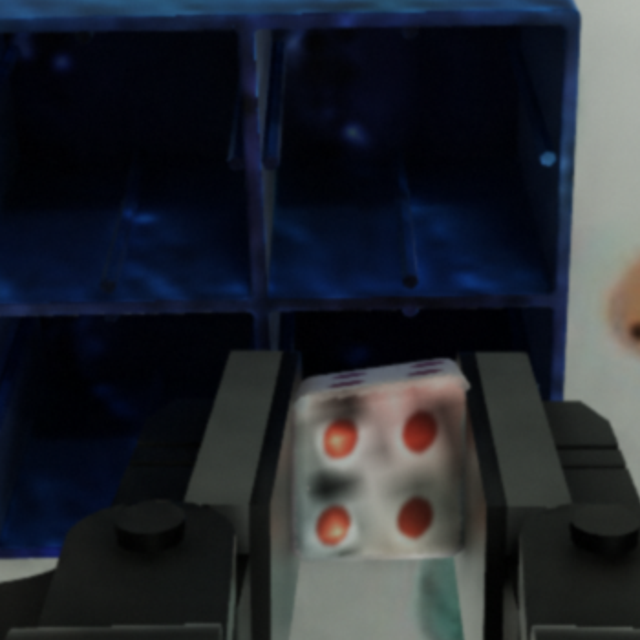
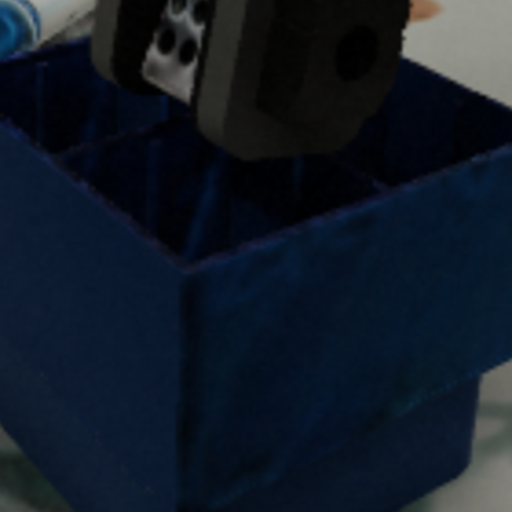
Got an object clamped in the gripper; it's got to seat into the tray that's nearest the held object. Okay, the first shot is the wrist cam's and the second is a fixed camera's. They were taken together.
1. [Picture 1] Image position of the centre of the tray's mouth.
(411, 430)

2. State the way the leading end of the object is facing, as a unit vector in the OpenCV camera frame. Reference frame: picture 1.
[-0.02, 0.04, 1.00]

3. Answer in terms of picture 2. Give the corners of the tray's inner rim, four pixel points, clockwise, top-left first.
(55, 157), (236, 103), (383, 191), (189, 263)

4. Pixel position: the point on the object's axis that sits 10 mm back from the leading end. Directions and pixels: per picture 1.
(380, 458)

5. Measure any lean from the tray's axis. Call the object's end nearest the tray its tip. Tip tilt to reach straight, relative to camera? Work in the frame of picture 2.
18° away from the camera.

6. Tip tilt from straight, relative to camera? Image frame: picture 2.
18° toward the camera.

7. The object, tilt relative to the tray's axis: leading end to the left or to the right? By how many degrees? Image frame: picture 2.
20 degrees left

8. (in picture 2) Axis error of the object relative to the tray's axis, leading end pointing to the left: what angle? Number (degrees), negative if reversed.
20

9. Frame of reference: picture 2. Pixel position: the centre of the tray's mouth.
(215, 174)

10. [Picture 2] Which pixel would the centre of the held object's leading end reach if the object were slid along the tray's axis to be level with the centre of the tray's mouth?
(218, 156)

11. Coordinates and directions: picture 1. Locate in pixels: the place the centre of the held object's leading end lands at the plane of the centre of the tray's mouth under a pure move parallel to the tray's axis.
(377, 406)

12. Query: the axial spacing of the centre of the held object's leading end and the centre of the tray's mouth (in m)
0.006

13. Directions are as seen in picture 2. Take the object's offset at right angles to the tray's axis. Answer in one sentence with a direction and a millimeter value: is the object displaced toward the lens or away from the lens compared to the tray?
It is displaced 5 mm away from the lens.

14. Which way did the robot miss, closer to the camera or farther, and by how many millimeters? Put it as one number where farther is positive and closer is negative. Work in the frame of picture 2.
+5 mm

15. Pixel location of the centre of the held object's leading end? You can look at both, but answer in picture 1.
(379, 442)

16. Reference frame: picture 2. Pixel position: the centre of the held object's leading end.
(220, 110)

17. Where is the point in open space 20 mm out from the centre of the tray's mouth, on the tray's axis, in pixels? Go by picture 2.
(221, 24)

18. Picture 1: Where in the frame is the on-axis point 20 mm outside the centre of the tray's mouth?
(421, 552)
